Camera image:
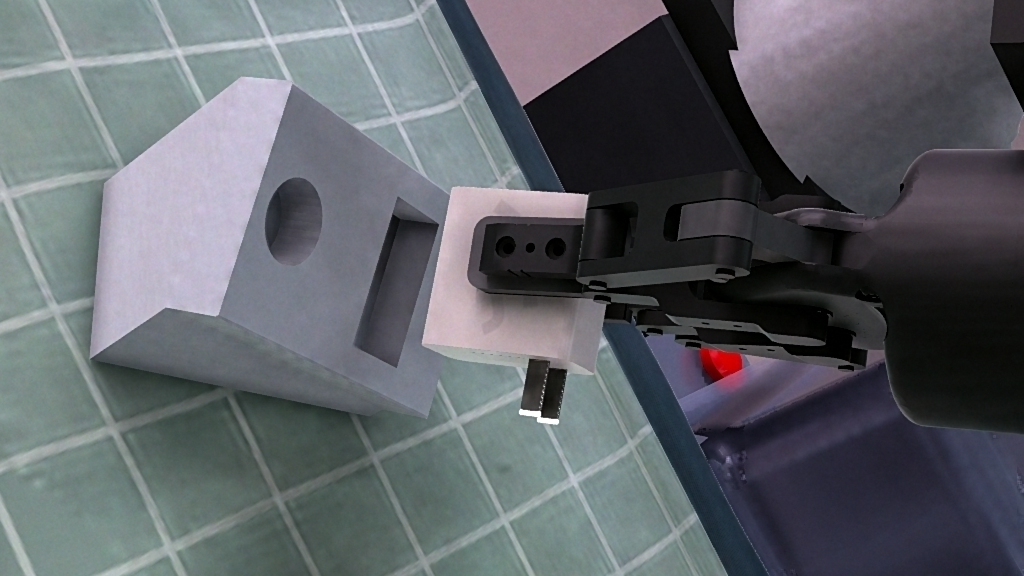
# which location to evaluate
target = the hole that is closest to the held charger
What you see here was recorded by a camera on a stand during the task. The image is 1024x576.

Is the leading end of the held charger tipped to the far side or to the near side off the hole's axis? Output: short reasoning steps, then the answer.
If it were straight, the held charger would be seen about 56° from end-on
It's seen about 61° from end-on
Its rear end leans 61 - 56 = 5° to the far side, so its leading end points to the near side
Answer: Near side
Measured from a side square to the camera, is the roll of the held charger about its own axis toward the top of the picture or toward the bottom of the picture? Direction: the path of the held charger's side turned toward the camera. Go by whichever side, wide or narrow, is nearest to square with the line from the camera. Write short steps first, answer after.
Across its leading end, its midline runs from (434,351) to (464,197)
Square to the camera, that would run from (442,353) to (456,194)
So it's rolled about 12° toward the top of the picture
Answer: Up
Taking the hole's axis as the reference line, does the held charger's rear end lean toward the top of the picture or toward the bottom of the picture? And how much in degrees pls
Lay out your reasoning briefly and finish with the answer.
Leading end at (449,273)
10 mm back along its center line: (478,276)
If it were straight, that would be at (476,277)
The difference has a component of 1.8 px toward the top of the picture
At about 3.28 px/mm, that's 1.8 / 3.28 = 0.5 mm
Its rear end leans asin(0.5 / 10) = 3° that way, so its leading end points toward the bottom of the picture
Answer: 3° up
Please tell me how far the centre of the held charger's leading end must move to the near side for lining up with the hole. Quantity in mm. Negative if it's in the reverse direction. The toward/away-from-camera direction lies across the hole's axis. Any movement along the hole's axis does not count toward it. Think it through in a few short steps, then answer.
Leading end at (449,273), hole at (397,283)
Gap along the axis ≈ 24.1 mm
Pushed straight in, it lands at (386,264)
Its miss has a component of 13.1 px to the near side
Scale that way ≈ 1.84 px/mm
Offset = 13.1 / 1.84 = 7.1 mm
Answer: -7.1
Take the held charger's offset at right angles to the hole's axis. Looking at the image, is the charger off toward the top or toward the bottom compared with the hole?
It's off toward the top of the image.
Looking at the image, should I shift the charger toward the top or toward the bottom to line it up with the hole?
Shift it toward the bottom of the image.
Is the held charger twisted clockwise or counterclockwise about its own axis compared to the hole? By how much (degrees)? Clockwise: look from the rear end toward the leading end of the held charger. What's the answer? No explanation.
4° counterclockwise
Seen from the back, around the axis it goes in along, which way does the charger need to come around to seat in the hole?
Clockwise
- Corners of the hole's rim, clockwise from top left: (397,196), (439,224), (396,368), (352,345)
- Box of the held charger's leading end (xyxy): [417, 187, 479, 358]
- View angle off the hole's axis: 55°
